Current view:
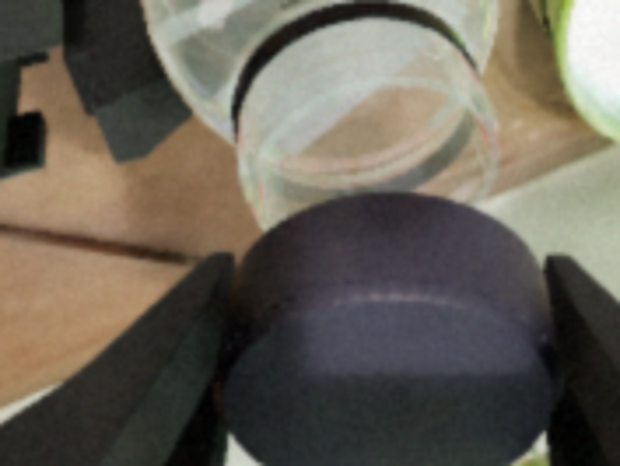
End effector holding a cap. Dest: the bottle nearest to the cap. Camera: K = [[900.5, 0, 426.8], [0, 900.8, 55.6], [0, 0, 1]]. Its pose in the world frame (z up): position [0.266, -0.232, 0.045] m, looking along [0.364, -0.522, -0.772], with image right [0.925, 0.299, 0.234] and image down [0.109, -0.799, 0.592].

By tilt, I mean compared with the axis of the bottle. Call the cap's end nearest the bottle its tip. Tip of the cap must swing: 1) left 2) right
1
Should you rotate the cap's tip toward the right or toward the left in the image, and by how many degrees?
Toward the left, 11°
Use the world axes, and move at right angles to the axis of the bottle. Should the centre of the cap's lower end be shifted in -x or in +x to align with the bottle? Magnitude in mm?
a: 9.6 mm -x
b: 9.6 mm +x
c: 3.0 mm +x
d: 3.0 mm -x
c
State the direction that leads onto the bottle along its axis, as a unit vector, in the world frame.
[0.00, 0.00, -1.00]
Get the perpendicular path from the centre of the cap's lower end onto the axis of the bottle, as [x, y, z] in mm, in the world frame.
[3.0, 0.5, 0.0]
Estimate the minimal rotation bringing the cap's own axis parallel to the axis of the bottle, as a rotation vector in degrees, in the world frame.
[-1, 12, 0]
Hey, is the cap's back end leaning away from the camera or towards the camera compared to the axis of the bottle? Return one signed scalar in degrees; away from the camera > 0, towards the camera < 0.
-5
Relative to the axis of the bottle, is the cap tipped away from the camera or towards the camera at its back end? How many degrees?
towards, 5 degrees
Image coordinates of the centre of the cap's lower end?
(389, 308)
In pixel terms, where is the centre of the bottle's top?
(378, 178)
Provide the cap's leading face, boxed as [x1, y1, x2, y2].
[228, 192, 547, 403]
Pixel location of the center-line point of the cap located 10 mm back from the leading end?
(389, 378)
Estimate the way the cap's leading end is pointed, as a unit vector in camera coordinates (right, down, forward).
[-0.03, -0.57, 0.82]
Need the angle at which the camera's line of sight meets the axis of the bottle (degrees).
46 degrees
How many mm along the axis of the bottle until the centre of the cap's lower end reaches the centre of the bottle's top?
22.6 mm
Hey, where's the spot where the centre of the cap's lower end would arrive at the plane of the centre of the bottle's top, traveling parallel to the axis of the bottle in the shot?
(357, 179)
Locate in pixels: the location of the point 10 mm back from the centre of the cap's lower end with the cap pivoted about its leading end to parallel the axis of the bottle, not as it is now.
(407, 379)
